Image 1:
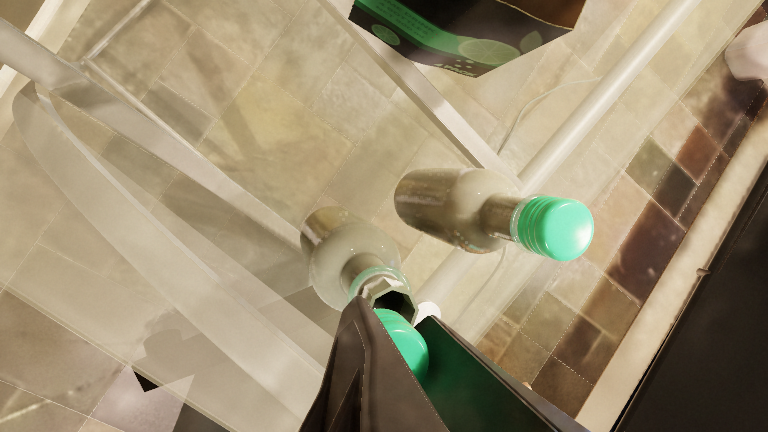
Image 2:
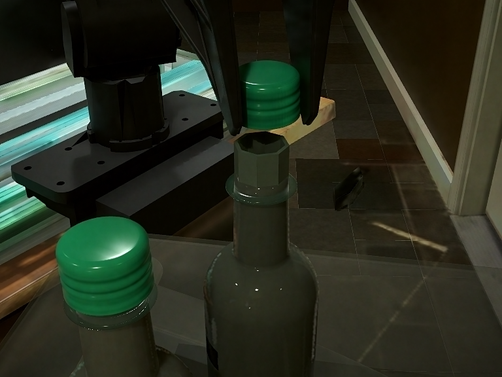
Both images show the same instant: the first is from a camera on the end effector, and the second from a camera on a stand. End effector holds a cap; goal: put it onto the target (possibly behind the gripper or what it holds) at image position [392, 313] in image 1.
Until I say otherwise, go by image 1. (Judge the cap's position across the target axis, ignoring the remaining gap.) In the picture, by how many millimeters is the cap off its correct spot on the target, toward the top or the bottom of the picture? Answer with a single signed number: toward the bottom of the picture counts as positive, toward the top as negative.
+8.1 mm

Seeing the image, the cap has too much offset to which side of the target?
The left

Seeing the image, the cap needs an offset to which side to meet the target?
The right

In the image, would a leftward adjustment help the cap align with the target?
No

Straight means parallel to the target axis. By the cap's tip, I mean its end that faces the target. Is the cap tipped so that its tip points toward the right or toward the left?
Its tip points toward the left.

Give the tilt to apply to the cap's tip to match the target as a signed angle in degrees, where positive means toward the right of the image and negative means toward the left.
+3°

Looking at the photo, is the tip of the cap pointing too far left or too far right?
It's pointing too far left.

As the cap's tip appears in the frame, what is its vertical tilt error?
Tip tilted down

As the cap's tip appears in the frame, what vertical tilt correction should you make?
Tip tilted up
